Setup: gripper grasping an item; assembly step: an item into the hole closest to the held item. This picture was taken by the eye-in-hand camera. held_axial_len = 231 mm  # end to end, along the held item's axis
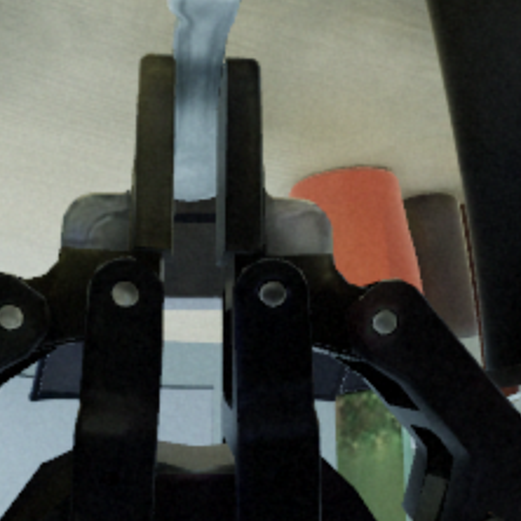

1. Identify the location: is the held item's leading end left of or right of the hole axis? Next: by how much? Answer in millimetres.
5.2 mm left
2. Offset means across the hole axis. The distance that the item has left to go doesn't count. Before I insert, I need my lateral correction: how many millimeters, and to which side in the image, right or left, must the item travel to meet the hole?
5.2 mm, right
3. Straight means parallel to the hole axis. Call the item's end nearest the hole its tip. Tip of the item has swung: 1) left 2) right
2
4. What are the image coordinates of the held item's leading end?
(188, 197)
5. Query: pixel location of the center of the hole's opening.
(199, 217)
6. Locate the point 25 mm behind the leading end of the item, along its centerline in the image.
(191, 171)
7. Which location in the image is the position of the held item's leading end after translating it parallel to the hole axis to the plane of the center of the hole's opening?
(185, 215)
